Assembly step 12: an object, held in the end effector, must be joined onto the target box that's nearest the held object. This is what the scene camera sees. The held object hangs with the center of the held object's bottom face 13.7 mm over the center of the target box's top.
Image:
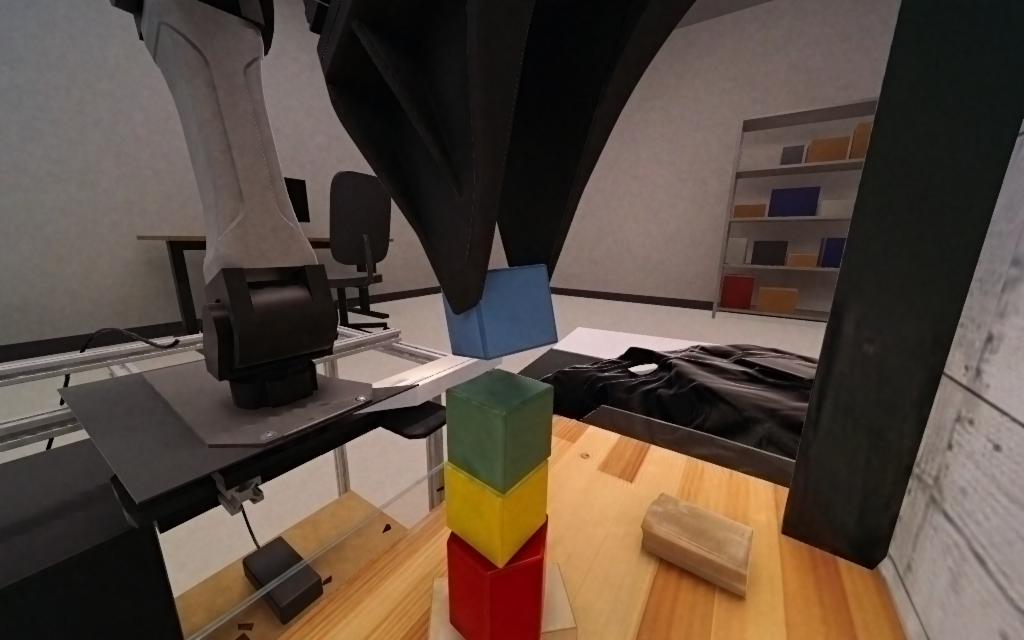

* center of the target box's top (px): x=500, y=386
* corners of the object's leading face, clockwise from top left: x=451, y=356, x=515, y=341, x=560, y=342, x=486, y=361
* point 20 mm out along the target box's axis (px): x=501, y=334
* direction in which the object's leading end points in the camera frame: [0.16, 0.99, 0.05]
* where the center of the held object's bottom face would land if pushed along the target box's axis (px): x=503, y=385
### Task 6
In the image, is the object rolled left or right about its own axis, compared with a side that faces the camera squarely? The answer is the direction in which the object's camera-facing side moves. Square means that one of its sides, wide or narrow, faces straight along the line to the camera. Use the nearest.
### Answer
right
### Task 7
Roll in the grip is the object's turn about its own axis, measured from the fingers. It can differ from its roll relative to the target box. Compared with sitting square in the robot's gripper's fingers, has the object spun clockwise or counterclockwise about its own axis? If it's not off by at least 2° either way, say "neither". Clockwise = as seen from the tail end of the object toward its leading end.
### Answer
clockwise
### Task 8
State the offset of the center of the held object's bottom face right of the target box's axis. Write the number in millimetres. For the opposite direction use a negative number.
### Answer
0.7
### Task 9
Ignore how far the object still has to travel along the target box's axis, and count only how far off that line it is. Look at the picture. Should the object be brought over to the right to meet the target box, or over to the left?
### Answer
left
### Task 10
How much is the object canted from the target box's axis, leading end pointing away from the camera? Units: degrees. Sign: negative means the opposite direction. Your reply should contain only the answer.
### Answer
-10.1
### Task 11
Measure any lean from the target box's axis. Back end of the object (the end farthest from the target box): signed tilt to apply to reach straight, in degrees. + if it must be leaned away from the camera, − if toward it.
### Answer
-10.1°
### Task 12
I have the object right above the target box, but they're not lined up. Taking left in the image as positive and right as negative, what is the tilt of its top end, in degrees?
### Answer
9.7°
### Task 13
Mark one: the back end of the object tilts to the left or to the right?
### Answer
left
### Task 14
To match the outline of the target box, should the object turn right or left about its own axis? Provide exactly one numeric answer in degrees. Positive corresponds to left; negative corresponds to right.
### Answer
-19.2
